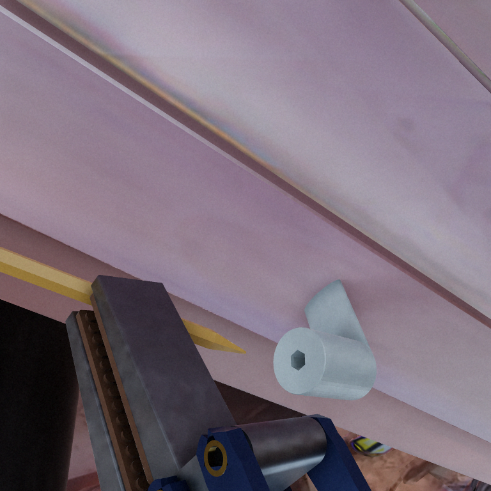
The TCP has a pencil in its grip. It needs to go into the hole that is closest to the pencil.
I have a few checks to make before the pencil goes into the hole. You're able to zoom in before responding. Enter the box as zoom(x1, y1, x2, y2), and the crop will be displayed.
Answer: zoom(140, 250, 350, 460)
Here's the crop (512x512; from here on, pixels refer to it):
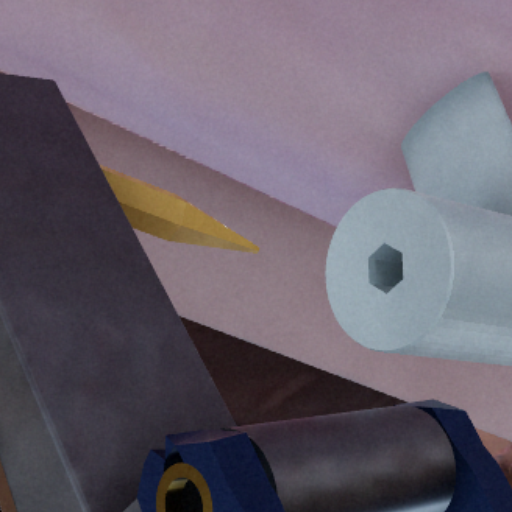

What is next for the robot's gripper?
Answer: Tilt the pencil's tail end 9.0 degrees toward the bottom of the picture and 12.6 degrees nearer to the camera, pivoting on its leading end. Shift the pencil 1 mm toward the top of the picture and 4 mm nearer to the camera. Then push it straight in.
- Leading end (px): (257, 249)
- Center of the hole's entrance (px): (385, 268)
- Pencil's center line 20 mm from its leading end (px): (133, 202)
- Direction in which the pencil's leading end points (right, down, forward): [0.79, 0.40, 0.46]
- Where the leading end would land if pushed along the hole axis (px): (363, 268)
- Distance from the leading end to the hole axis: 4 mm
